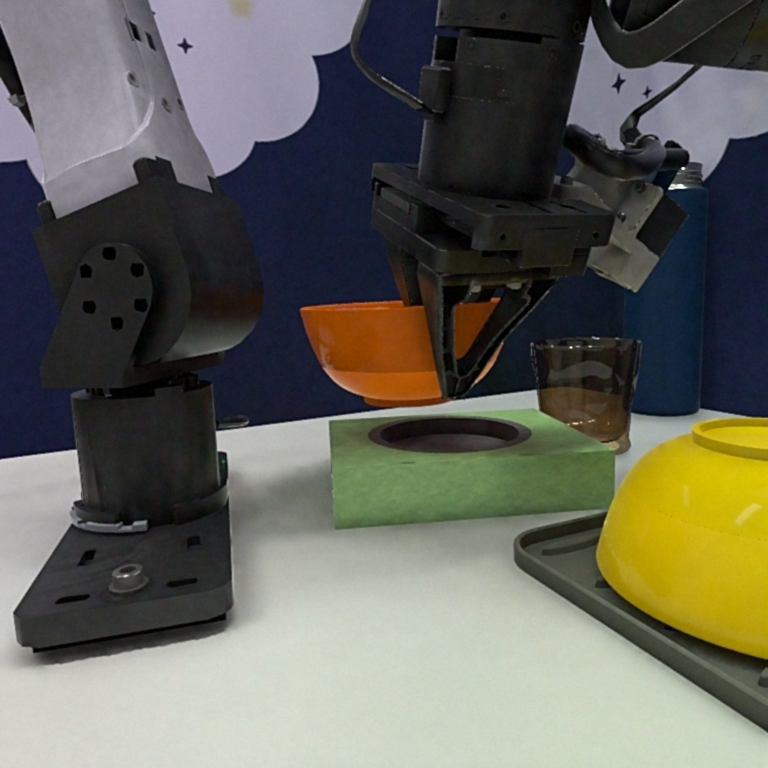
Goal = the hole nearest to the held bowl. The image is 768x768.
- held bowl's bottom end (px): [409, 398]
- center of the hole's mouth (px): [448, 431]
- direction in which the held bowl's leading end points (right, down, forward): [0.04, 0.99, 0.16]
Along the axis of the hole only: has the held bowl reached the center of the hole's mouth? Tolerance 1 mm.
no
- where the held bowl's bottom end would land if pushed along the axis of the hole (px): [411, 437]
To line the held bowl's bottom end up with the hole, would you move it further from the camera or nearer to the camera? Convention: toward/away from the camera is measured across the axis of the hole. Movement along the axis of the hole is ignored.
further
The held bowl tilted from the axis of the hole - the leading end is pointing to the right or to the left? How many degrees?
0°
